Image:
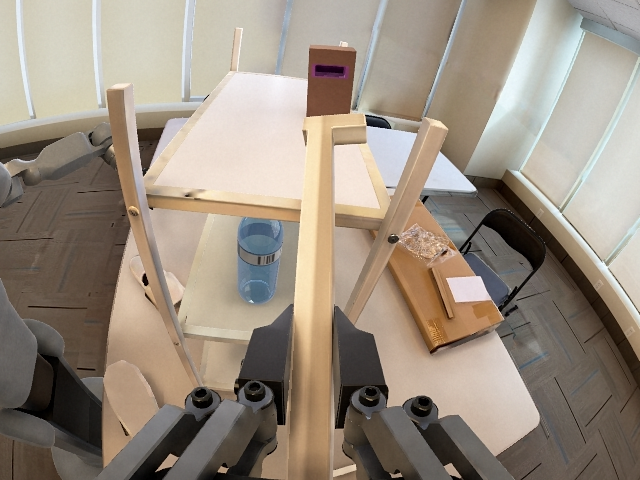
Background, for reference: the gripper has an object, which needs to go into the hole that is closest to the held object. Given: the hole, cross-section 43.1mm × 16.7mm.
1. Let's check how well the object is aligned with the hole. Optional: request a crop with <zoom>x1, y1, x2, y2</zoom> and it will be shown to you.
<zoom>160, 0, 520, 360</zoom>
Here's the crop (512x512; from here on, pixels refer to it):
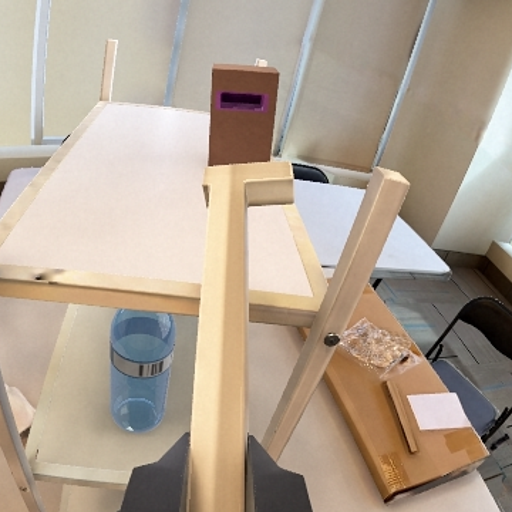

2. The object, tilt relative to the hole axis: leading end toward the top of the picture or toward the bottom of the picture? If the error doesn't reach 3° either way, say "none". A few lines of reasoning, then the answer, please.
Leading end at [248, 175]
50 mm back along its center line: [249, 243]
If it were straight, that would be at [254, 221]
The difference has a component of 23.6 px toward the bottom of the picture
At about 2.14 px/mm, that's 23.6 / 2.14 = 11.0 mm
Its tail end leans asin(11.0 / 50) = 13° that way, so its leading end points toward the top of the picture
So: up

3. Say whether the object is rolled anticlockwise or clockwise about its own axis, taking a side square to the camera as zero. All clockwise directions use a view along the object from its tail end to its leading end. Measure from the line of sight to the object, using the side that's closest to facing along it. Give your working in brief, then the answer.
Across its leading end, its midline runs from [206, 179] to [291, 172]
Square to the camera, that would run from [205, 176] to [291, 175]
So it's rolled about 4° anticlockwise
So: anticlockwise

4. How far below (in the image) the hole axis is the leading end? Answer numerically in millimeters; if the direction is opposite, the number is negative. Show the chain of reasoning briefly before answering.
Leading end at [248, 175], hole at [242, 101]
Gap along the axis ≈ 241.7 mm
Pushed straight in, it lands at [237, 90]
Its miss has a component of 11.5 px toward the top of the picture
Scale that way ≈ 0.93 px/mm
Offset = 11.5 / 0.93 = 12.4 mm
So: -12.4

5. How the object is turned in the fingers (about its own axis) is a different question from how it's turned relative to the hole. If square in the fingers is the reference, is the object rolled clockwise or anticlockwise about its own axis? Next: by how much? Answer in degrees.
10° anticlockwise

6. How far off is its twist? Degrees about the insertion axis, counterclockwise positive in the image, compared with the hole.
+10
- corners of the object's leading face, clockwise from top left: [203, 166], [291, 159], [291, 185], [208, 191]
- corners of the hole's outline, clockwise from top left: [221, 92], [264, 95], [262, 110], [220, 108]
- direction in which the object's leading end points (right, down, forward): [0.02, -0.83, 0.55]
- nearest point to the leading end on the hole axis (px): [257, 197]
